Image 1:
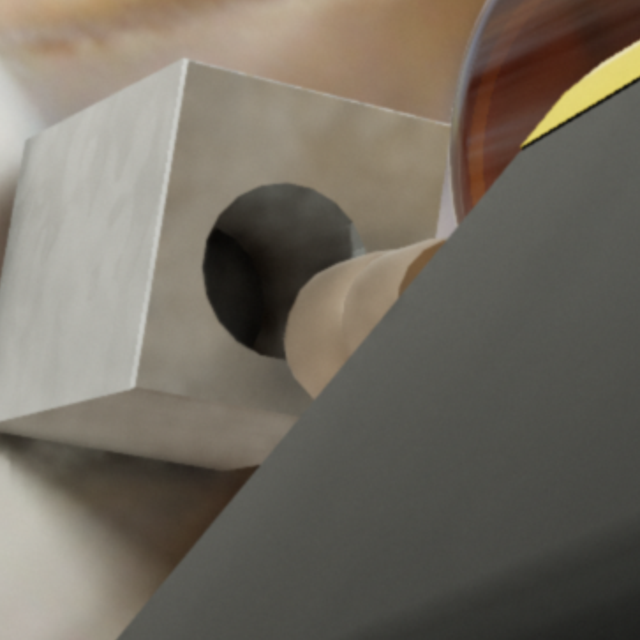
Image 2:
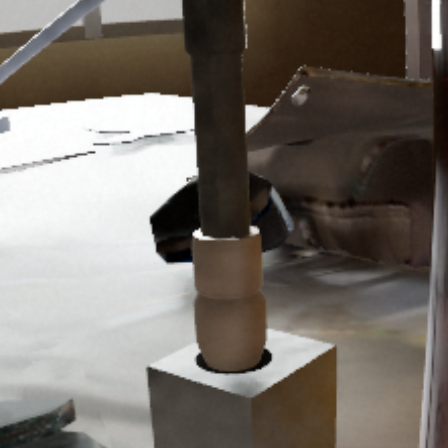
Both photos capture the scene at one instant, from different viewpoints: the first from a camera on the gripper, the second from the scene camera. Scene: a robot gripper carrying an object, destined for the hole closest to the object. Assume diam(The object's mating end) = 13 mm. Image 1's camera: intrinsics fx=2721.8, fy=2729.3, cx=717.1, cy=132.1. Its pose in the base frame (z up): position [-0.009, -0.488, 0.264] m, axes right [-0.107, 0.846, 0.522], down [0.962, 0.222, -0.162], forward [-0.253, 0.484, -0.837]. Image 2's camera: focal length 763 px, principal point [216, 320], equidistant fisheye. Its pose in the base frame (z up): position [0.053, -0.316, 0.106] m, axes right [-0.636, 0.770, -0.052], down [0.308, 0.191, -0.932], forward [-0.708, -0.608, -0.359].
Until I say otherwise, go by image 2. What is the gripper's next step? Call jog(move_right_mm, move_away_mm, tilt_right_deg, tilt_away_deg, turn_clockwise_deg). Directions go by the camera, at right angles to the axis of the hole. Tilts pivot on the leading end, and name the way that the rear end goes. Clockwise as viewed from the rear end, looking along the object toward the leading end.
jog(0.2, 7.4, 0, 0, 0)
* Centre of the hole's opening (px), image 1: [287, 271]
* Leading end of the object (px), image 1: [333, 345]
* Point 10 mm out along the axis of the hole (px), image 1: [333, 256]
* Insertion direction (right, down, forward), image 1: [-0.52, 0.16, 0.84]
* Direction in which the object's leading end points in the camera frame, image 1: [-0.52, 0.17, 0.84]
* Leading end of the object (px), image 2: [233, 365]
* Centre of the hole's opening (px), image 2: [233, 357]
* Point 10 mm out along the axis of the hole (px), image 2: [231, 310]
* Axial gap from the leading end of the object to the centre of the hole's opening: 1.7 mm
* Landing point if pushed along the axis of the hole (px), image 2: [233, 373]
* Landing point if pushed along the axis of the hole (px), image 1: [325, 347]

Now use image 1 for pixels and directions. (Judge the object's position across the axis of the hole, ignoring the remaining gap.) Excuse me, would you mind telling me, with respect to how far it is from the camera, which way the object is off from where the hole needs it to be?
Too far from the camera

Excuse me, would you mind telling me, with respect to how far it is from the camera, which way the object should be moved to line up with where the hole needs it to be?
Nearer the camera
